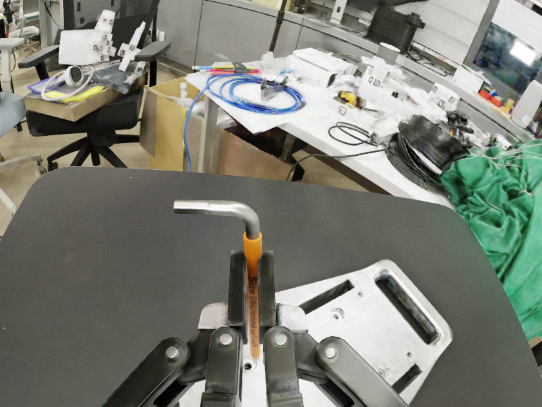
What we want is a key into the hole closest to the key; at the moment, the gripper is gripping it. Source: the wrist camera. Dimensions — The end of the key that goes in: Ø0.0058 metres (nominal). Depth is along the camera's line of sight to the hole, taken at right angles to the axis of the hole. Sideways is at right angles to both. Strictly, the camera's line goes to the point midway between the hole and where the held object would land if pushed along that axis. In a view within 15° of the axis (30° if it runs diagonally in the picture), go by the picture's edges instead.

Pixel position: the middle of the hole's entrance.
[249, 363]
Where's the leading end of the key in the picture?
[255, 359]
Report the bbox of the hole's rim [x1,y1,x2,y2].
[241, 356, 256, 370]
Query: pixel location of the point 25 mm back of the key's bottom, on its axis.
[255, 347]
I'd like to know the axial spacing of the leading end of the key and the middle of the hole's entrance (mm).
9.3
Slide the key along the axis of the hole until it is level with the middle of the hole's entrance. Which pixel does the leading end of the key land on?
[253, 363]
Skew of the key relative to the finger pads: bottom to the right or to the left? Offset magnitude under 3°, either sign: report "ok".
ok
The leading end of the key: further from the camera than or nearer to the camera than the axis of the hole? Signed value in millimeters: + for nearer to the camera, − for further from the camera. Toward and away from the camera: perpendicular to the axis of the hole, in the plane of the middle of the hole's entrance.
-1.9
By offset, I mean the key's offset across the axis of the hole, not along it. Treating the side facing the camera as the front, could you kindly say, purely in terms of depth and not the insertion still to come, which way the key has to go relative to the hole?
Toward the front
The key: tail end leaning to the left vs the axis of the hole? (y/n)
Yes
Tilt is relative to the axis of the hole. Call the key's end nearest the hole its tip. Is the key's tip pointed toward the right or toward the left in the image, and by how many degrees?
Toward the right, 9.6°
